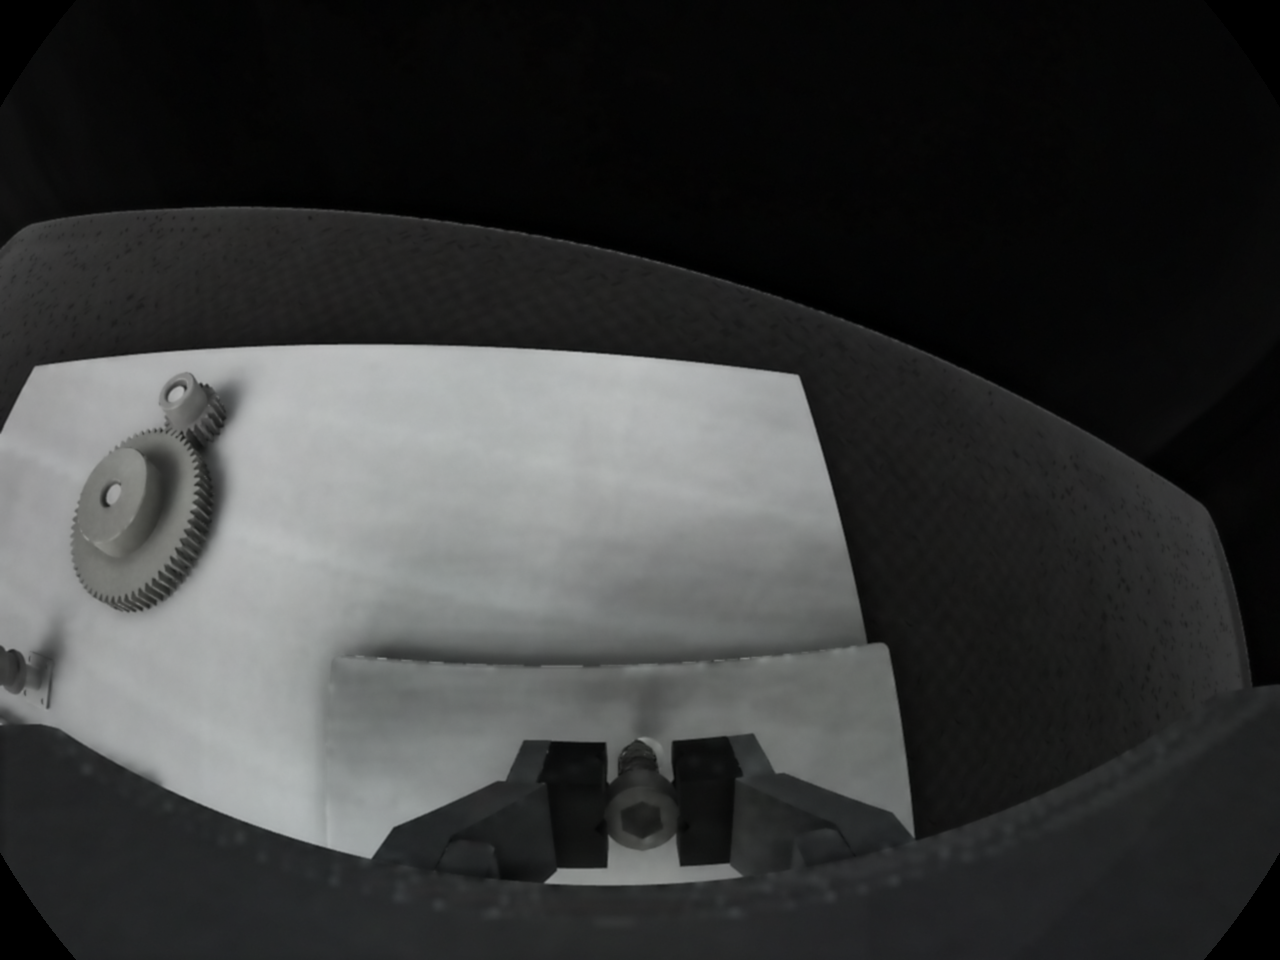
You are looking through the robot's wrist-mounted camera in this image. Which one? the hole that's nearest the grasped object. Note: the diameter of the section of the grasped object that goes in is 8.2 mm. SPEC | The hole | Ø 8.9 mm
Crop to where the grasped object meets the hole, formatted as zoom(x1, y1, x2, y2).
zoom(560, 660, 720, 820)
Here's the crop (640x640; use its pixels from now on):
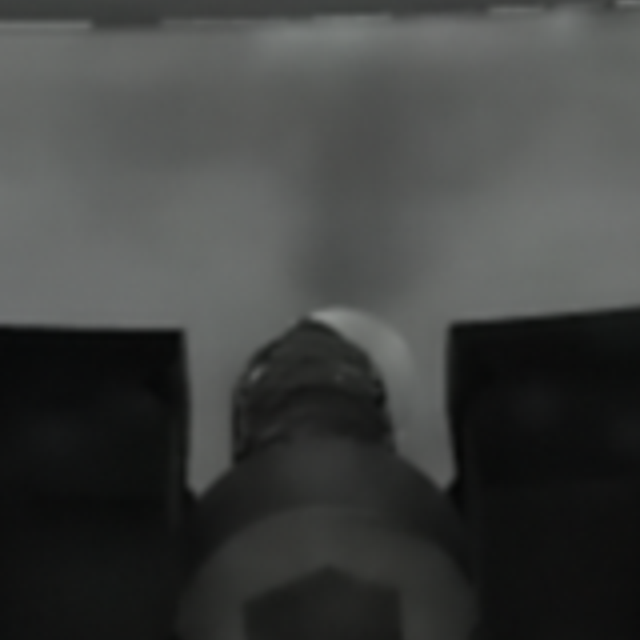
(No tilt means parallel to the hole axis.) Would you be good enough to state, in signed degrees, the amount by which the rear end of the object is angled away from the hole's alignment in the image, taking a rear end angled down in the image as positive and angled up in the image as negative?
+21°
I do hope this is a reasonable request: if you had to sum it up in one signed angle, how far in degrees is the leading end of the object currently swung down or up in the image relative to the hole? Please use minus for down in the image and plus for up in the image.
+21°
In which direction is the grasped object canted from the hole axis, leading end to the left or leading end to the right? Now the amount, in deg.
9° right
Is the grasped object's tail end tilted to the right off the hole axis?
no
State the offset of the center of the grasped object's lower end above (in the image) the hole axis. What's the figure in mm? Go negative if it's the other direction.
-0.5
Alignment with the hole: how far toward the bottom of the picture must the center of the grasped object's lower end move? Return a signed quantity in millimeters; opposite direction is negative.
-0.5
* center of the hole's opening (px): (338, 384)
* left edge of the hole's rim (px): (261, 384)
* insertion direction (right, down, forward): [-0.20, 0.49, 0.85]
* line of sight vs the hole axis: 12°
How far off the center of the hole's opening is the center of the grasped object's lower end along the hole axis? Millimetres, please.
Can't tell exactly from nearly end-on: probably 1 to 14 mm. A side view would settle it.
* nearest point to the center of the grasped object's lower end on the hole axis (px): (372, 387)
